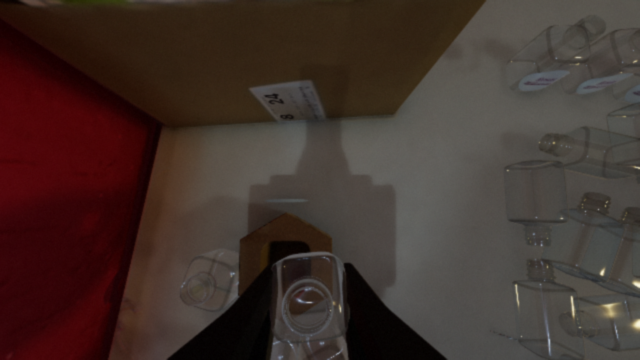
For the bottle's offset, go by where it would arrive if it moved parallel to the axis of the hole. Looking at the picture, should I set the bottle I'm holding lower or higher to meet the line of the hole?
higher
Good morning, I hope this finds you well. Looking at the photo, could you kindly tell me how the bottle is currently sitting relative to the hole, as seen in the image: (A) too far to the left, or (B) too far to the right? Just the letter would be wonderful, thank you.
B
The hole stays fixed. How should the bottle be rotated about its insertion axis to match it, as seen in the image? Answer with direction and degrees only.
clockwise 5 degrees
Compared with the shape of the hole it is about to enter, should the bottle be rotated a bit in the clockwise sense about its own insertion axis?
Yes
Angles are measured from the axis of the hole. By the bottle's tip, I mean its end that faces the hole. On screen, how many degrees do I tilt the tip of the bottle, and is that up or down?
5°, up
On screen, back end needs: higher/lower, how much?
Lower, 5°
